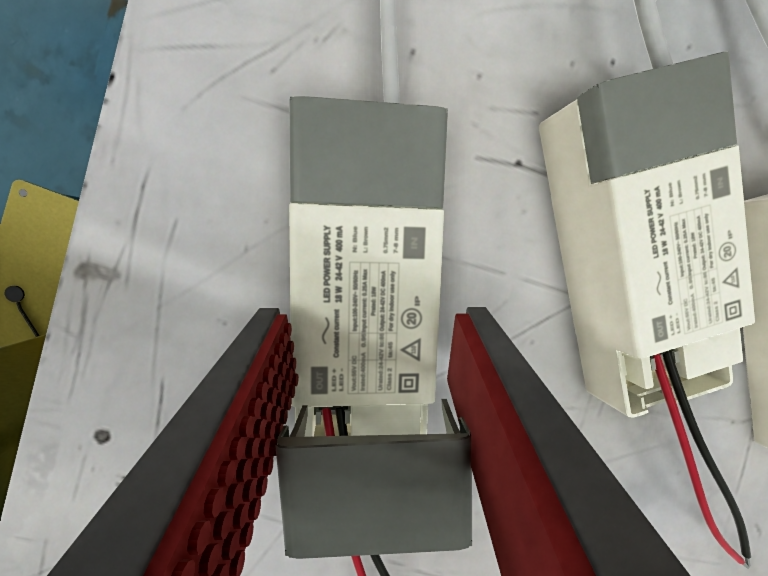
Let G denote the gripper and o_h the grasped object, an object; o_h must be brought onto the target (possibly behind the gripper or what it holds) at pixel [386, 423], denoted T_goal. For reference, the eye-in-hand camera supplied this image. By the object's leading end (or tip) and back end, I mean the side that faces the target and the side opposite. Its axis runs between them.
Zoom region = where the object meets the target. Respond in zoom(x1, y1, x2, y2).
zoom(220, 346, 450, 576)
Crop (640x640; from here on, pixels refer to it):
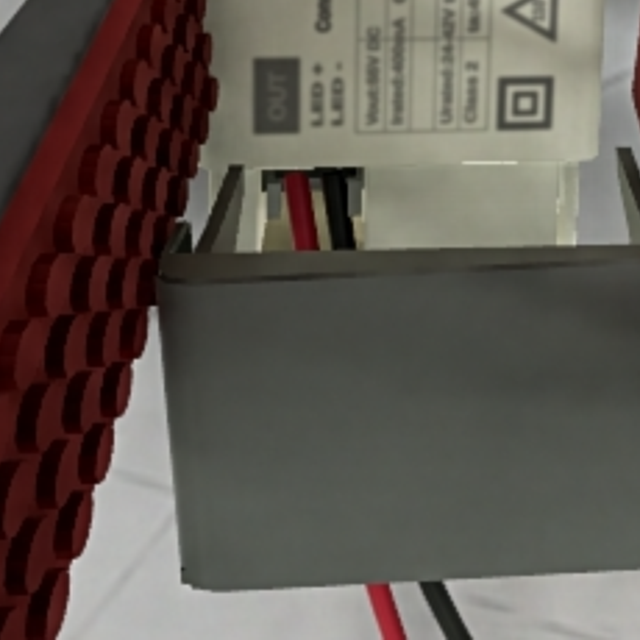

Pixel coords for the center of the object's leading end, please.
(435,269)

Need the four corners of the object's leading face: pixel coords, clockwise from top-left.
(229,165), (630,146), (633,370), (246,389)

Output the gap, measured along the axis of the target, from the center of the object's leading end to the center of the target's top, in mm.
10.1 mm

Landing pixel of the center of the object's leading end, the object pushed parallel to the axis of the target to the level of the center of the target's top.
(427,210)

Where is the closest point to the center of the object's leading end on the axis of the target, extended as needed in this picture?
(476,273)

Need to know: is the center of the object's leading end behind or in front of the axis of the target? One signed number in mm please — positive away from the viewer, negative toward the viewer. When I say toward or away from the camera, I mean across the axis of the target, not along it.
-1.2

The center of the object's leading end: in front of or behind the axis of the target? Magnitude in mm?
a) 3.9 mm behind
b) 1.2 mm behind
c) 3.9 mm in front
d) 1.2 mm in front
d

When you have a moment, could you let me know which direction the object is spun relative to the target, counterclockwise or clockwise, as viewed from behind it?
Counterclockwise

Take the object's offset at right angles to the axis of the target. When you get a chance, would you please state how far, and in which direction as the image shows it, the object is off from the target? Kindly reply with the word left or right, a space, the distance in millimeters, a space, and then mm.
left 3.6 mm

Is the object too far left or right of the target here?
left

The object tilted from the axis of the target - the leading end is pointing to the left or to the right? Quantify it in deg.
right, 5°

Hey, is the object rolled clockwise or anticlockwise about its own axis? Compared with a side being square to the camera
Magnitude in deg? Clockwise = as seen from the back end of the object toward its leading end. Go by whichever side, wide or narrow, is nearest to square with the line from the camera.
anticlockwise, 3°

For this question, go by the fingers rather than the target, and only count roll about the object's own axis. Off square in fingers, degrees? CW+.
-2°

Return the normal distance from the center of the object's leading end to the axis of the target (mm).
3.8 mm
